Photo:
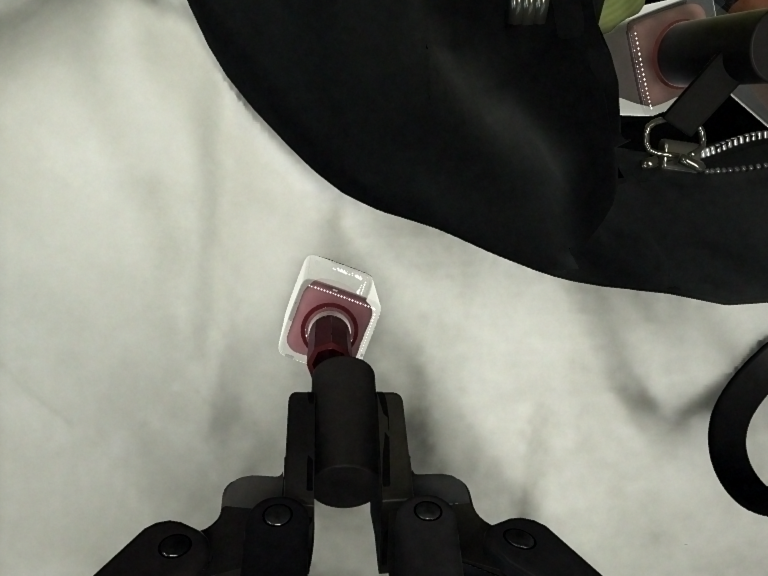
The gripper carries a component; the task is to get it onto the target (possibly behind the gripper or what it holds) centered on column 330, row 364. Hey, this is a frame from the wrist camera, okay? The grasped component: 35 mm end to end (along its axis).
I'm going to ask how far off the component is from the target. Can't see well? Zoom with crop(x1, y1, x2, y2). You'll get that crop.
crop(270, 300, 520, 550)
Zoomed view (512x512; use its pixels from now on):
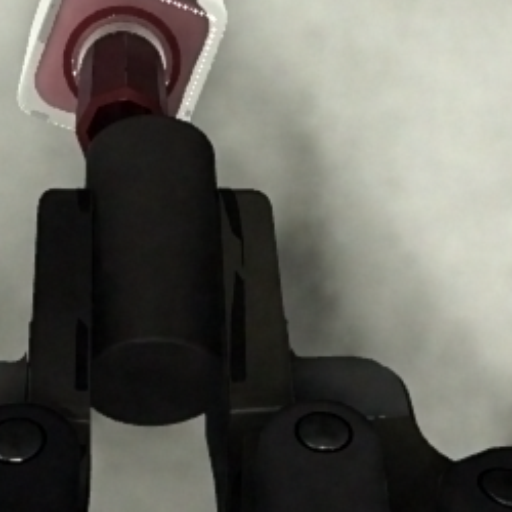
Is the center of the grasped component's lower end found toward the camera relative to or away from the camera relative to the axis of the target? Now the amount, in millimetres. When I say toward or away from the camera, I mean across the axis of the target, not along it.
2.1 mm away
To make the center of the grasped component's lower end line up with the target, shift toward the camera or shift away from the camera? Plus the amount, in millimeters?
2.1 mm toward
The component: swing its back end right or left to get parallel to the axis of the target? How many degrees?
1° right
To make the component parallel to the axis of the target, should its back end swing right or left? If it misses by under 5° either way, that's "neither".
neither
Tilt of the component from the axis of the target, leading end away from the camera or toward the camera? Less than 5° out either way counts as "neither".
Toward
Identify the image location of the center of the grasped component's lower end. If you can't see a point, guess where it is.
(150, 158)
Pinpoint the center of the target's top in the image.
(123, 133)
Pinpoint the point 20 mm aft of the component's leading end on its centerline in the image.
(152, 281)
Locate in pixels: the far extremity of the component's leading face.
(152, 201)
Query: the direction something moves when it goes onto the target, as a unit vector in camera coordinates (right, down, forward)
[-0.08, -0.23, 0.97]
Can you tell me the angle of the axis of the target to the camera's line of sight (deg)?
20
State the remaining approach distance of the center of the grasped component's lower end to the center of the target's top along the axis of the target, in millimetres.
4.4 mm
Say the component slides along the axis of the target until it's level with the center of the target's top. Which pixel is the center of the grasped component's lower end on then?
(149, 146)
